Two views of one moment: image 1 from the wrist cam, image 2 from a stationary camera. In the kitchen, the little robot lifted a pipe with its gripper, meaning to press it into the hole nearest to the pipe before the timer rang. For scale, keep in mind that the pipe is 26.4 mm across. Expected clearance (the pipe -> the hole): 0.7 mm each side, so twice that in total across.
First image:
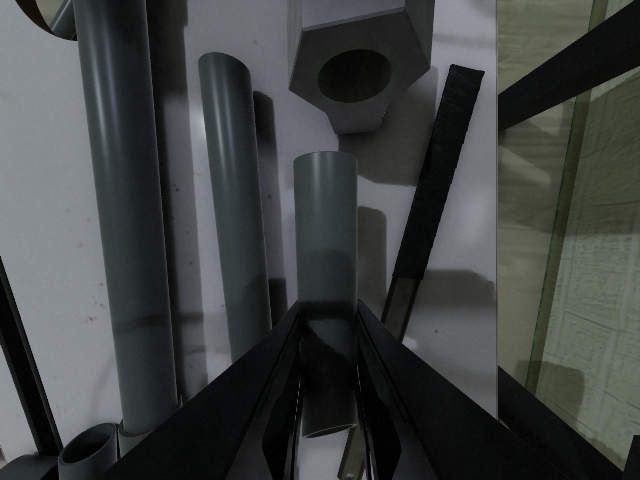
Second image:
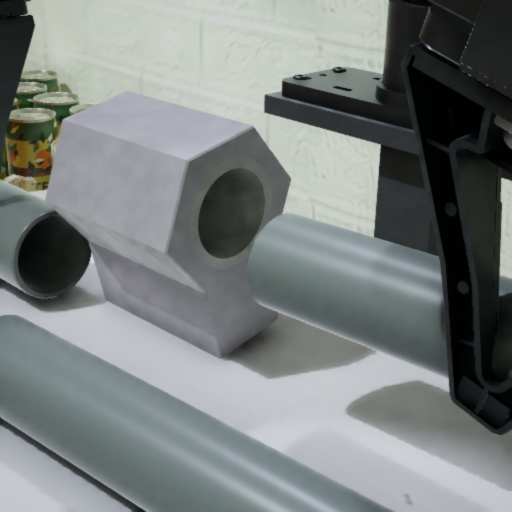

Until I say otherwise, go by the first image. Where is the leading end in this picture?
(325, 162)
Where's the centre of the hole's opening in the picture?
(353, 81)
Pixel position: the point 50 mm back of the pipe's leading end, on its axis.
(326, 279)
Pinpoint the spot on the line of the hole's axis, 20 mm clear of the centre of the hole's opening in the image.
(352, 136)
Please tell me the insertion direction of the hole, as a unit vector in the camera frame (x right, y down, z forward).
[0.00, -0.99, -0.13]
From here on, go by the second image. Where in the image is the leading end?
(279, 260)
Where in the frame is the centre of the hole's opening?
(232, 213)
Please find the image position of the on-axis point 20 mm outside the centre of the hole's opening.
(282, 232)
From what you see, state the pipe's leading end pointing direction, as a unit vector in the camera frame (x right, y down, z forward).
[-0.73, -0.26, 0.63]
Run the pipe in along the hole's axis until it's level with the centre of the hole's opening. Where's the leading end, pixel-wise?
(206, 231)
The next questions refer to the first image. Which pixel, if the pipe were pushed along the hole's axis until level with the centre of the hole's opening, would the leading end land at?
(325, 85)
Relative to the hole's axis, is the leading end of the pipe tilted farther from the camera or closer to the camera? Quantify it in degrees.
Farther, 1°
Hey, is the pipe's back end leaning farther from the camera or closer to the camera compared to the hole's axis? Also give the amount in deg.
Closer, 1°
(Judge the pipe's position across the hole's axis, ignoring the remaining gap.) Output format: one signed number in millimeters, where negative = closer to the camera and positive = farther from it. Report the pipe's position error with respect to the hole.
1.8
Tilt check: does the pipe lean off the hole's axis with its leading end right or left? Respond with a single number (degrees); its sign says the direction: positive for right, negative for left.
-1
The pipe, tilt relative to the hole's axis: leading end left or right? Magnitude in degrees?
Left, 1°
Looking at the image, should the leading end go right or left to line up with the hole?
Right
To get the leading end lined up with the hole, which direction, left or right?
Right
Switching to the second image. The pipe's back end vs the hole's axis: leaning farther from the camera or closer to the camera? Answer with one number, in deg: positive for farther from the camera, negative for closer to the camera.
1
